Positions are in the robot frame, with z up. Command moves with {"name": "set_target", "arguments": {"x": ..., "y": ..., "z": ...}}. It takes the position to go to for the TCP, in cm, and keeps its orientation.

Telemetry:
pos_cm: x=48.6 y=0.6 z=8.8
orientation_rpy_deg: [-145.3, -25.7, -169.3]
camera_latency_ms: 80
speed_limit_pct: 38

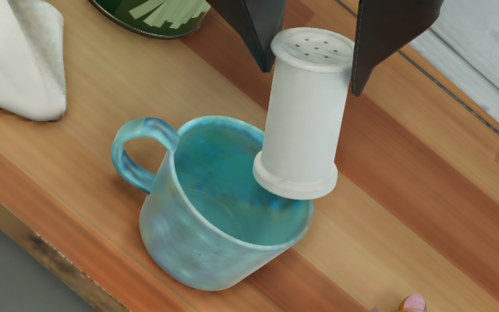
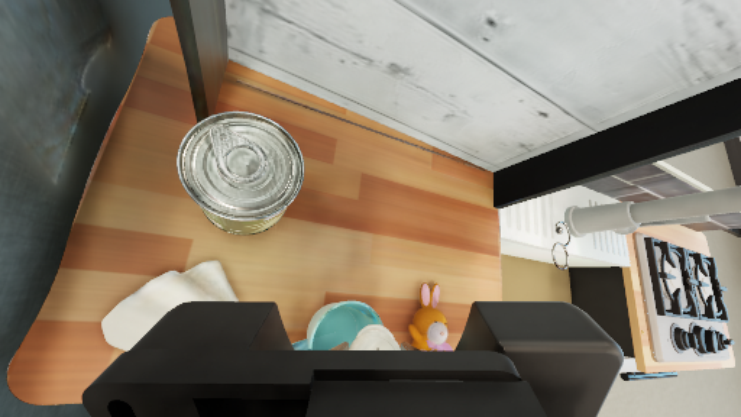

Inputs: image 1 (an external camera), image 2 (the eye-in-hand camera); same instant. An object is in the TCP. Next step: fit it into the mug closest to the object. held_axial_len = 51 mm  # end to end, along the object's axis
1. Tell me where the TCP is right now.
x=48.6 y=0.6 z=8.8

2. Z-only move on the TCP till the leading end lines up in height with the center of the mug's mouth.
{"name": "set_target", "arguments": {"x": 48.6, "y": 0.6, "z": 7.3}}

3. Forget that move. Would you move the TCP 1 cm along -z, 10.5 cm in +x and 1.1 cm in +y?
{"name": "set_target", "arguments": {"x": 59.1, "y": 1.7, "z": 7.8}}
